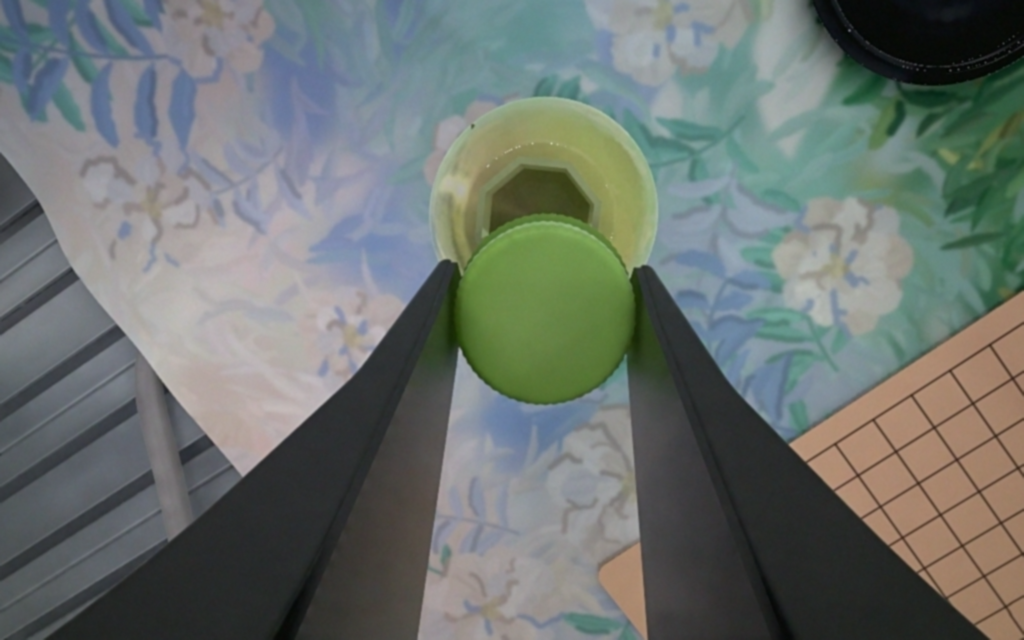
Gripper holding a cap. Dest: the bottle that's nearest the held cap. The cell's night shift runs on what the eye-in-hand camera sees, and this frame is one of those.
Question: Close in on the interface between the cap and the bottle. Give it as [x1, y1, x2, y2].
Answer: [310, 120, 790, 600]
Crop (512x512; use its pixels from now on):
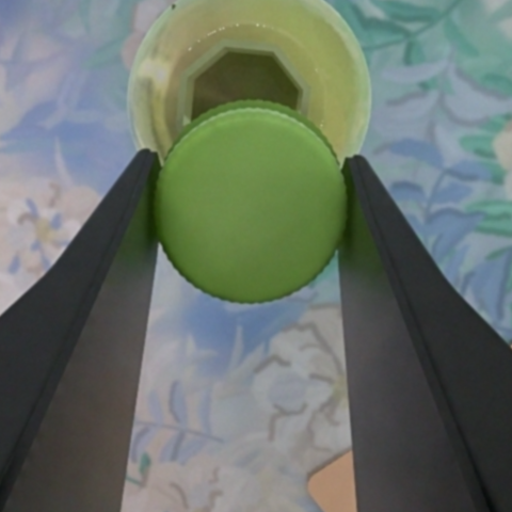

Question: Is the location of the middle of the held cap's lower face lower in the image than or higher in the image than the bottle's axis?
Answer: lower

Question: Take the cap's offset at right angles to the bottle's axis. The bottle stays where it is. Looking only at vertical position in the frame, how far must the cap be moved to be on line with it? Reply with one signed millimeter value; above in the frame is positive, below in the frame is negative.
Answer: +14.9 mm

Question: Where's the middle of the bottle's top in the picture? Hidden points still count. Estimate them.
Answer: (242, 108)

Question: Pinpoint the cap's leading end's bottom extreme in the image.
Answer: (249, 283)

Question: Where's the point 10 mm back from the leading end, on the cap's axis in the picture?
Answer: (250, 203)

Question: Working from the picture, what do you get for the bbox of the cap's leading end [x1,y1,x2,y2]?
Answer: [158, 99, 342, 283]

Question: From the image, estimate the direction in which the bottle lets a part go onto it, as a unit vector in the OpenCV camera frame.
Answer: [0.06, -0.17, 0.98]

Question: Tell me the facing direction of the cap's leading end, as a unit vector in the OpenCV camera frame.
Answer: [0.05, -0.18, 0.98]

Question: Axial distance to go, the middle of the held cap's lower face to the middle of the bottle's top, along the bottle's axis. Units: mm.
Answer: Unclear when looking along the axis: roughly 6 to 21 mm. A look from the side would help.

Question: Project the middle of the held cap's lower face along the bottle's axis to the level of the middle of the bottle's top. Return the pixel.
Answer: (251, 185)

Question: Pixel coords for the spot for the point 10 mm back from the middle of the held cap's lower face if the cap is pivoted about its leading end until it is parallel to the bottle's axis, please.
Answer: (249, 202)

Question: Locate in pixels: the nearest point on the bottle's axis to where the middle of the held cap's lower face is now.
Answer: (241, 109)
